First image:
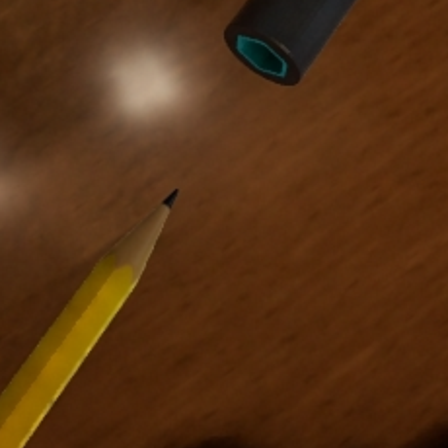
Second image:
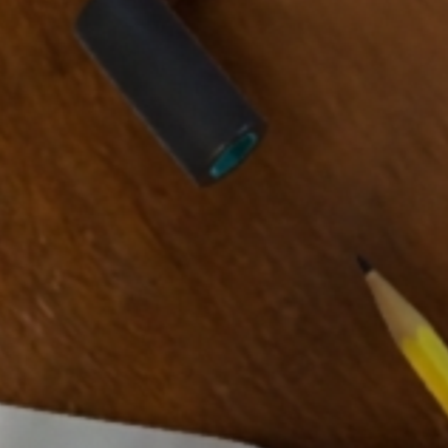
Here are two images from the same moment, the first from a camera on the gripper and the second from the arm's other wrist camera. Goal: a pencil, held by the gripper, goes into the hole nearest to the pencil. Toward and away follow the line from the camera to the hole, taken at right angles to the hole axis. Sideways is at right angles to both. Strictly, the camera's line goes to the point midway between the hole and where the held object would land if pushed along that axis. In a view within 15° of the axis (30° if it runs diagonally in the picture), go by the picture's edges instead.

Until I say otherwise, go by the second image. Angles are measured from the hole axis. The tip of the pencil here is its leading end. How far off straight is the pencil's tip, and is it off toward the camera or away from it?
6°, away from the camera
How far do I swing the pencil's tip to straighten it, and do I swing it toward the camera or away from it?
6°, toward the camera
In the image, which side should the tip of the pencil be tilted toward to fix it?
Left
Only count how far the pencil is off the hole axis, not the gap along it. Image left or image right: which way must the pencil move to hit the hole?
Image left
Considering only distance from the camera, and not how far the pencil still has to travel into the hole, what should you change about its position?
Move it closer to the camera
